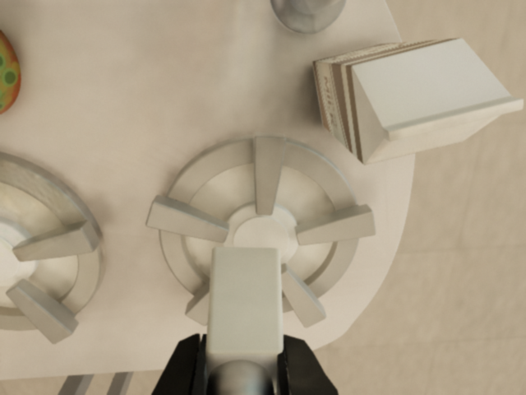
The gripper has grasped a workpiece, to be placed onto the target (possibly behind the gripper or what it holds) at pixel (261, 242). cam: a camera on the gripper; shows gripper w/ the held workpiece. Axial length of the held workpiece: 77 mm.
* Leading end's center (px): (245, 271)
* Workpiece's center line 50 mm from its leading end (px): (244, 360)
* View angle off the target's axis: 31°
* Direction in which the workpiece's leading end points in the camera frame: [-0.03, -0.54, 0.84]
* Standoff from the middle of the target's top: 35.4 mm
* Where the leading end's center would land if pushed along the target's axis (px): (245, 238)

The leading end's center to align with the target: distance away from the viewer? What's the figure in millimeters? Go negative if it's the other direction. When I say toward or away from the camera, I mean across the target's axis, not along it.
3.5

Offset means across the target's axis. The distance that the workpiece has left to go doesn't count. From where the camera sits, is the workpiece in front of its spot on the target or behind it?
in front

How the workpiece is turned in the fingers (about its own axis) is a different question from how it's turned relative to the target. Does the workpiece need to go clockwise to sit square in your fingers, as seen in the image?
No

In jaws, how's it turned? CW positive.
+4°

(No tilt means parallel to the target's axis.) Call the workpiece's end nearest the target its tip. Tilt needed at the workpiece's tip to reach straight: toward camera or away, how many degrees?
Away, 10°

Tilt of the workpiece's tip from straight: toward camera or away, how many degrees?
Toward, 10°

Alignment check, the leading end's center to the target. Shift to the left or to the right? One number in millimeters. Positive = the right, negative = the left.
9.8
